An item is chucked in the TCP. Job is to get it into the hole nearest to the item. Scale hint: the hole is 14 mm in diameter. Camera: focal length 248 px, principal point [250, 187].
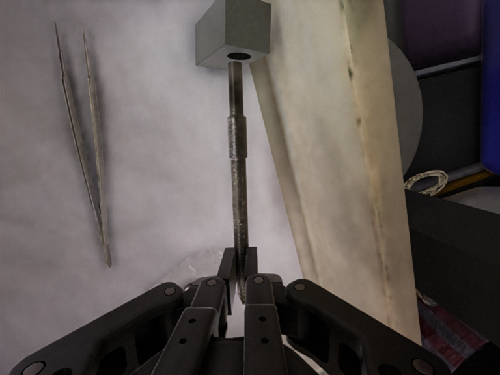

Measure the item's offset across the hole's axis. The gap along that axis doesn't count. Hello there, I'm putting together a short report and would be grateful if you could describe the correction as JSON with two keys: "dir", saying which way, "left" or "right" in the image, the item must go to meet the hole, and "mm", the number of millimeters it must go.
{"dir": "right", "mm": 2.5}

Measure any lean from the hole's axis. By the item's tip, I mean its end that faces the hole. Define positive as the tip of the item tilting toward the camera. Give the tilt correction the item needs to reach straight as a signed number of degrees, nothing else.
4

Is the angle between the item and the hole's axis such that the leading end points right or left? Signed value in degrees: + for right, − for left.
-3

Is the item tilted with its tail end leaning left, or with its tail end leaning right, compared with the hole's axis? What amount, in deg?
Right, 3°

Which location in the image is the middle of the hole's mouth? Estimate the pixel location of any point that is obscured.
[239, 56]

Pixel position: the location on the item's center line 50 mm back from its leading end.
[237, 151]

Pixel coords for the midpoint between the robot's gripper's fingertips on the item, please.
[242, 261]

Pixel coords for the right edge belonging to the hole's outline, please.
[251, 57]

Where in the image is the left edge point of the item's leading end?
[227, 63]

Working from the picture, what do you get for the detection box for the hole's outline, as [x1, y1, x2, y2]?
[227, 52, 251, 60]

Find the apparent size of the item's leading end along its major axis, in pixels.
15 px

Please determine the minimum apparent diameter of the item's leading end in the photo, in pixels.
5 px

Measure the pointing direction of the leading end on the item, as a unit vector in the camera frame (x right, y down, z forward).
[-0.03, -0.99, -0.14]

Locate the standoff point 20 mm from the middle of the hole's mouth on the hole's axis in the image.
[238, 93]

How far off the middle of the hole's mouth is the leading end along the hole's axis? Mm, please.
4.3 mm

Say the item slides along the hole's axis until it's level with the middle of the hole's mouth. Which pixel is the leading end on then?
[234, 55]

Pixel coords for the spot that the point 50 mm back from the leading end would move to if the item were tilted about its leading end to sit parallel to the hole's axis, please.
[233, 151]

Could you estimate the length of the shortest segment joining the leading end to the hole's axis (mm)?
2.9 mm
